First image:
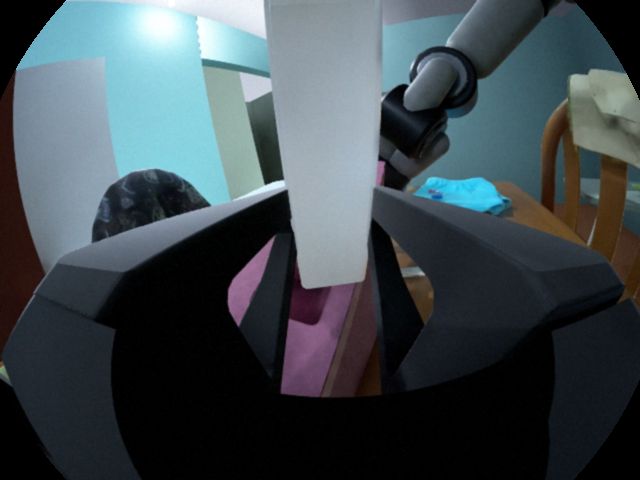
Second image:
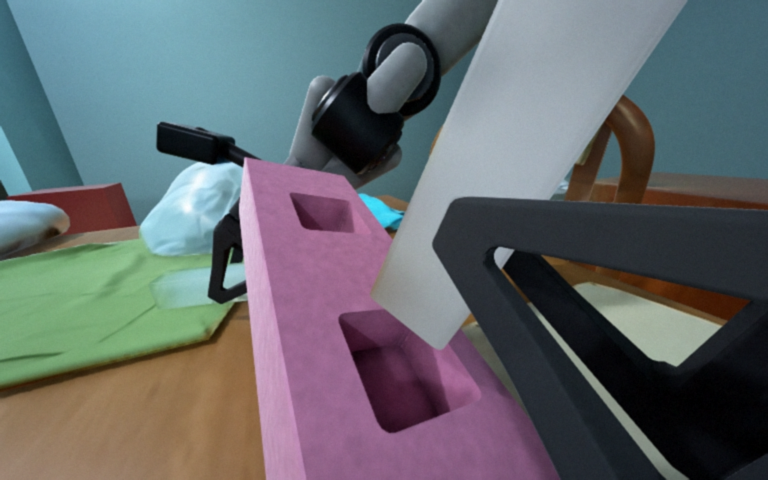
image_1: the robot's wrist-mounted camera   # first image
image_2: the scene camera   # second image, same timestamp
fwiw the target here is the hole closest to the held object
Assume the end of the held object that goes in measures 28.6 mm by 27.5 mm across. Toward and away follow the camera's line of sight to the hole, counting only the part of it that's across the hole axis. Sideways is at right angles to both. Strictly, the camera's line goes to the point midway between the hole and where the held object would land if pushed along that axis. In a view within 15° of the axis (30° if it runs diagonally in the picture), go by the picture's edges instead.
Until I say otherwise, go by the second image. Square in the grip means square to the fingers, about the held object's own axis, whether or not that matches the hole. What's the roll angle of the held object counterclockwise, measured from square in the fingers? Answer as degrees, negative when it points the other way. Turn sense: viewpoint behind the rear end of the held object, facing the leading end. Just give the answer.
+11
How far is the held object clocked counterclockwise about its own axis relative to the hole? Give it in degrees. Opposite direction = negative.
+27
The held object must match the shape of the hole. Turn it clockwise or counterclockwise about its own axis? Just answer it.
clockwise
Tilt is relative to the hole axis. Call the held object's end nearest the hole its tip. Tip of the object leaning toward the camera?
Yes
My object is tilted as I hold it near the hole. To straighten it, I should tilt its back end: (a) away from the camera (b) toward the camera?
b
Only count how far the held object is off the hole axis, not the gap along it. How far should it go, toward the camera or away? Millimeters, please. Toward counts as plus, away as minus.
+18 mm
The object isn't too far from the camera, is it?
Yes, it is.
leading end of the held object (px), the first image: (329, 262)
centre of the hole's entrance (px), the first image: (294, 284)
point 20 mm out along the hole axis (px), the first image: (286, 254)
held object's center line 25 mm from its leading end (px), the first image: (327, 219)
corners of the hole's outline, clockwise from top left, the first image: (277, 251), (339, 263), (317, 326), (246, 305)
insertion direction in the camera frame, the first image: [0.07, 0.71, 0.70]
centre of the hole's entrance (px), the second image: (407, 354)
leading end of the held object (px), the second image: (421, 305)
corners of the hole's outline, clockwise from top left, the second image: (335, 314), (421, 304), (485, 397), (384, 441)
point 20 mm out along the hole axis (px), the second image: (439, 305)
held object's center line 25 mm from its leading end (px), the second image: (454, 244)
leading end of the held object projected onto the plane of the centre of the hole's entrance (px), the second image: (417, 312)
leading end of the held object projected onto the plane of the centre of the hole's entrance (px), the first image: (329, 267)
